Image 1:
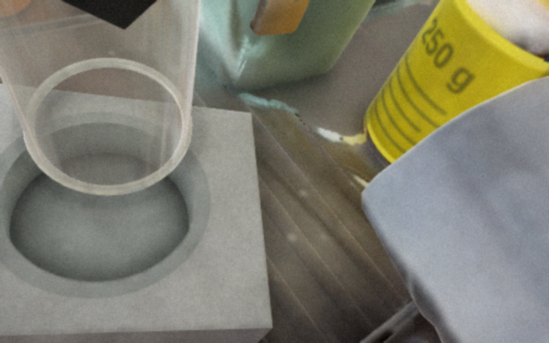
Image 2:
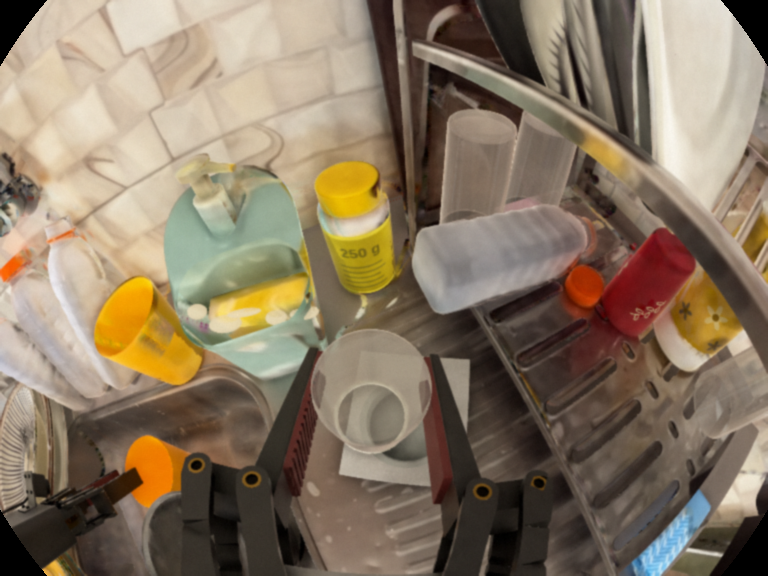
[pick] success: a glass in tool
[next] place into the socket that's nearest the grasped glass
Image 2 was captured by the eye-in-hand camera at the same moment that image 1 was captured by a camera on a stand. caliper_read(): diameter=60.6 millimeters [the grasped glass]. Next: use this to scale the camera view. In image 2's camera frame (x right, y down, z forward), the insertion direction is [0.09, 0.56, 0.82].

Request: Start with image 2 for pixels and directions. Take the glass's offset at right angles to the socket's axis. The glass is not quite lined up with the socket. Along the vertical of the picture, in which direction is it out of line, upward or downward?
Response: Upward
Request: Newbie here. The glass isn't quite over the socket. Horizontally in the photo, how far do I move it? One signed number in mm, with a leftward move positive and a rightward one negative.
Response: -28 mm
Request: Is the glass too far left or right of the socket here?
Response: left
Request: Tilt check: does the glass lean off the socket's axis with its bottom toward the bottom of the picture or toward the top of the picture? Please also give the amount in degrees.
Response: Up, 5 deg
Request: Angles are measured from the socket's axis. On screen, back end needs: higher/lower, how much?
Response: Higher, 5°
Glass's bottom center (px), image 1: (112, 124)
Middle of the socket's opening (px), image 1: (104, 193)
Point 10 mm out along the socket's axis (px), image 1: (104, 178)
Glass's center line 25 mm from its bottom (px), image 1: (106, 85)
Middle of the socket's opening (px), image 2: (406, 421)
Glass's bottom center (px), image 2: (371, 416)
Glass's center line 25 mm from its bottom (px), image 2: (371, 412)
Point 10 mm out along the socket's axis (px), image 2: (406, 419)
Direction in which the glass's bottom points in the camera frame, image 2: [-0.04, 0.50, 0.87]
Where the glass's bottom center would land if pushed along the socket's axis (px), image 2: (372, 417)
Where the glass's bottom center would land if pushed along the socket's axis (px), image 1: (112, 132)
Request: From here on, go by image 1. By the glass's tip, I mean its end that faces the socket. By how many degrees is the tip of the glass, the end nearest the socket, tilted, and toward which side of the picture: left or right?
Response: 4° to the right
